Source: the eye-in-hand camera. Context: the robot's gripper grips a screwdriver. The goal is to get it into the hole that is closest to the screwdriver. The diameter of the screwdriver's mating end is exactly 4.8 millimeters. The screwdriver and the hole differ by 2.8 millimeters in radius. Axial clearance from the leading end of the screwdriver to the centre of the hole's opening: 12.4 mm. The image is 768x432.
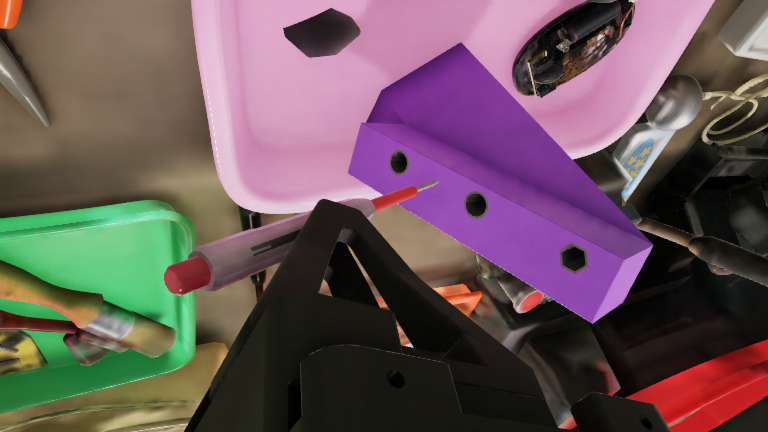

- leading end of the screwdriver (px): [438, 181]
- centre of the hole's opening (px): [475, 204]
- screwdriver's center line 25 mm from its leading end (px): [408, 192]
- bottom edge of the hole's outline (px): [477, 216]
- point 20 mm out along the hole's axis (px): [450, 209]
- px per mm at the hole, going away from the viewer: 2.0
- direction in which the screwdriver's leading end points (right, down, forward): [0.55, -0.23, 0.80]
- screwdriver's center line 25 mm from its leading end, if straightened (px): [401, 184]
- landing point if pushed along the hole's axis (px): [454, 179]

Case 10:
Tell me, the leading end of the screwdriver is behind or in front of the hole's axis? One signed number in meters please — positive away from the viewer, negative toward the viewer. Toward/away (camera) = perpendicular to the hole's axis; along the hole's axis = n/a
+0.010

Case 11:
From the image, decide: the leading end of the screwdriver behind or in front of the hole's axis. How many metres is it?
0.010 m behind

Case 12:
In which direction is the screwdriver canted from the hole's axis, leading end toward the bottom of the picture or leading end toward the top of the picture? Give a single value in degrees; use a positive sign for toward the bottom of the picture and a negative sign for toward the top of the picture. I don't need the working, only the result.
-8.0

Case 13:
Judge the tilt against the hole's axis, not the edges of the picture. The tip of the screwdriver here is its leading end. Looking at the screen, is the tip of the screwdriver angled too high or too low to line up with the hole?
Too high

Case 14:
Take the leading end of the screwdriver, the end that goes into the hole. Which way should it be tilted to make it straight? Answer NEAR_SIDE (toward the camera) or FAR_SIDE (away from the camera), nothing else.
NEAR_SIDE

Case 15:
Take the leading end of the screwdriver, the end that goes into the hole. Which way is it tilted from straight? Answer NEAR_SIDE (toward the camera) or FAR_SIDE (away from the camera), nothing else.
FAR_SIDE
